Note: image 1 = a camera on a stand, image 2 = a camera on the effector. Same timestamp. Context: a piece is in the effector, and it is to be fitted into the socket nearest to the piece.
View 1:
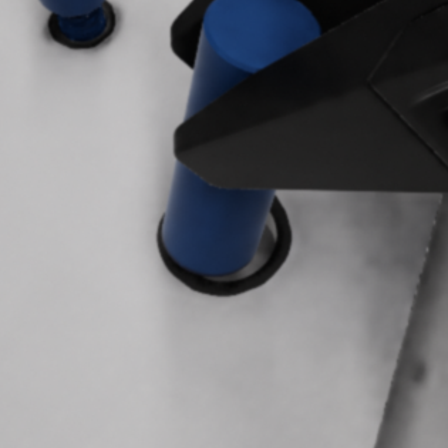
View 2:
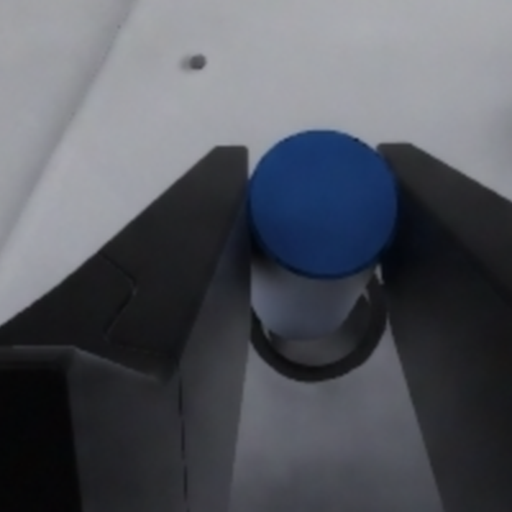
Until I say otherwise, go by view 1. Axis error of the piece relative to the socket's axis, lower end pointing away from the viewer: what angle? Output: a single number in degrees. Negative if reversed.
-9.7
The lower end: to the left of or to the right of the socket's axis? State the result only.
left
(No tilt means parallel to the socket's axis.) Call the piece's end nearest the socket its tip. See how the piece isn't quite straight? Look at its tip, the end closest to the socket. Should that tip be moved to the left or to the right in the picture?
Right
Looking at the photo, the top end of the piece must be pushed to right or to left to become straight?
left
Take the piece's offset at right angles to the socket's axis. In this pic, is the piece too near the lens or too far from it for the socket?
Too near
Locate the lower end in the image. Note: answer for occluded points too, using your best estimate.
(210, 237)
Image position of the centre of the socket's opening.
(225, 233)
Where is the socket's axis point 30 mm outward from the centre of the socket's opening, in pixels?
(219, 150)
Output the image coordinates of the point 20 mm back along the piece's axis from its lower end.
(229, 163)
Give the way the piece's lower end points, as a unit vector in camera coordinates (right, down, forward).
[-0.25, 0.62, 0.74]
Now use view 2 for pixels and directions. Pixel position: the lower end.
(301, 288)
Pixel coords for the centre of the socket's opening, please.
(315, 309)
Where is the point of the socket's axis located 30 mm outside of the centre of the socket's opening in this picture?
(284, 228)
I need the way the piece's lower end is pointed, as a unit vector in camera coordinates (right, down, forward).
[0.03, 0.39, 0.92]
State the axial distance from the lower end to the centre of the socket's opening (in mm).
2.7
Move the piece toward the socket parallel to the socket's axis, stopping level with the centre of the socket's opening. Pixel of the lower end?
(303, 294)
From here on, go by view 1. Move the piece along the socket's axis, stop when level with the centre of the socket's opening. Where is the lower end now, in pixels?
(211, 243)
